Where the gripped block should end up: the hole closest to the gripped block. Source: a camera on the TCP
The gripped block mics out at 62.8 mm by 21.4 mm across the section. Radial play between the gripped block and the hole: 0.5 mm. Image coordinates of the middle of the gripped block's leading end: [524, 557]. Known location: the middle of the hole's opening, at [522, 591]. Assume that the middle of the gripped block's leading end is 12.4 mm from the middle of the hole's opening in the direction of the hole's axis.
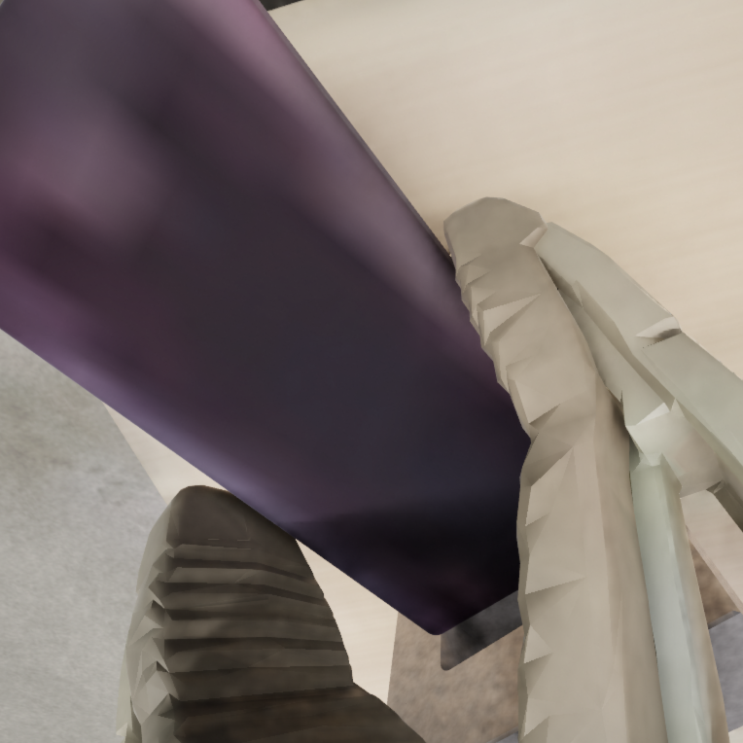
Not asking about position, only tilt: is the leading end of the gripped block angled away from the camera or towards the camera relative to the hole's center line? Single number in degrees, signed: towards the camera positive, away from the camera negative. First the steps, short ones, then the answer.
If it were straight, the gripped block would be seen about 55° from end-on
It's seen about 48° from end-on
Its tail end leans 55 - 48 = 7° towards the camera, so its leading end points away from the camera
So: -7
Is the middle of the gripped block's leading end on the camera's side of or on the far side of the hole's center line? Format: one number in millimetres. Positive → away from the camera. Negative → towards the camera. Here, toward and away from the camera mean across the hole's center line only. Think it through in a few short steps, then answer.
Leading end at [524, 557], hole at [522, 591]
Gap along the axis ≈ 12.4 mm
Pushed straight in, it lands at [552, 584]
Its miss has a component of 17.5 px towards the camera
Scale that way ≈ 2.31 px/mm
Offset = 17.5 / 2.31 = 7.6 mm
So: -7.6
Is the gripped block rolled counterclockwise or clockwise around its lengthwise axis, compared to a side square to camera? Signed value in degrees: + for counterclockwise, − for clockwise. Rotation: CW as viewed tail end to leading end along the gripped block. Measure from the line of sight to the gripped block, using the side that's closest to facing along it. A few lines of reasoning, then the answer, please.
Across its leading end, its midline runs from [435, 611] to [625, 497]
Square to the camera, that would run from [444, 642] to [602, 475]
So it's rolled about 22° clockwise
So: -22
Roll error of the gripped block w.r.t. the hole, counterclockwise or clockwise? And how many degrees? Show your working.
Across its leading end, its midline runs from [435, 611] to [625, 497]
Matched to the hole, that would run from [435, 611] to [625, 497]
So it's rolled about 0°
So: 0°
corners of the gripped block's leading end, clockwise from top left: [434, 584], [611, 474], [641, 523], [437, 641]
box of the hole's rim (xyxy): [440, 507, 630, 675]
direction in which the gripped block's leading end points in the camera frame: [0.61, 0.63, 0.48]
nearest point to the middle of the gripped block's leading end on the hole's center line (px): [495, 566]
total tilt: 7°
